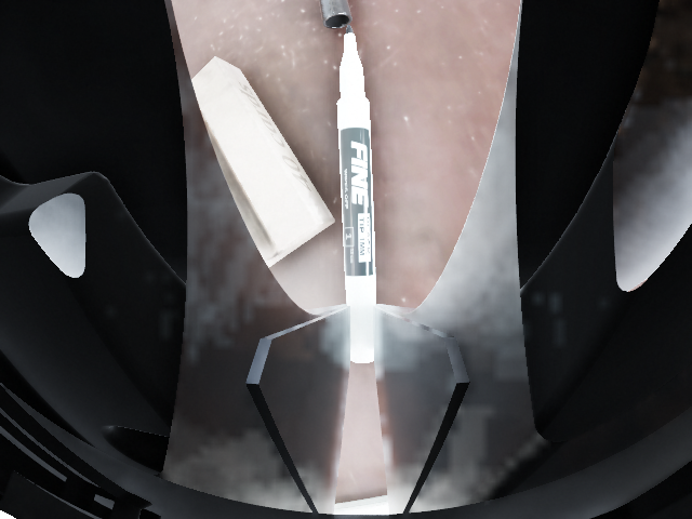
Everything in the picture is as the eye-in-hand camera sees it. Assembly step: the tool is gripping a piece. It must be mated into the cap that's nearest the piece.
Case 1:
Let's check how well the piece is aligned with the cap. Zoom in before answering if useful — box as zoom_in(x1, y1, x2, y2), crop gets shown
zoom_in(300, 0, 410, 110)
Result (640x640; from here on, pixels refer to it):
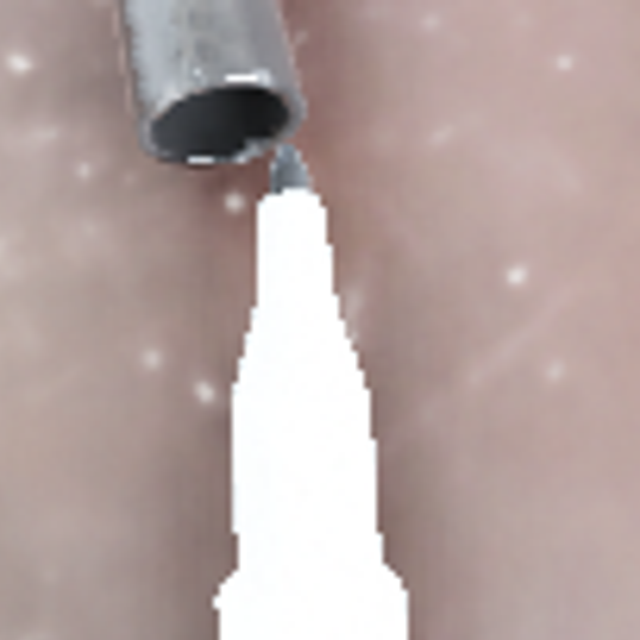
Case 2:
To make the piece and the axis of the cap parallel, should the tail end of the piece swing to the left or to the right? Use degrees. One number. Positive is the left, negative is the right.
-7.4
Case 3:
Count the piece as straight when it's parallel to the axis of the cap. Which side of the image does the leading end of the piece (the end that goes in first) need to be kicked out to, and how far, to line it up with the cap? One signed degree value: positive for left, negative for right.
7.4°
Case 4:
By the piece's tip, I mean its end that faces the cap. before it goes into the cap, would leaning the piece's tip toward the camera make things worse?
no
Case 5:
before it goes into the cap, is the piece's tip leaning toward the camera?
no
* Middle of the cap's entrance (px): (221, 125)
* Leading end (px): (287, 143)
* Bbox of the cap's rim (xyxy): [152, 89, 289, 161]
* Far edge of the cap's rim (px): (229, 158)
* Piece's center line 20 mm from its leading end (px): (301, 398)
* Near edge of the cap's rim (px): (212, 91)
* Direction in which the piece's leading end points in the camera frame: [-0.04, -1.00, -0.05]
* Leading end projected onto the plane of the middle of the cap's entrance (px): (280, 116)
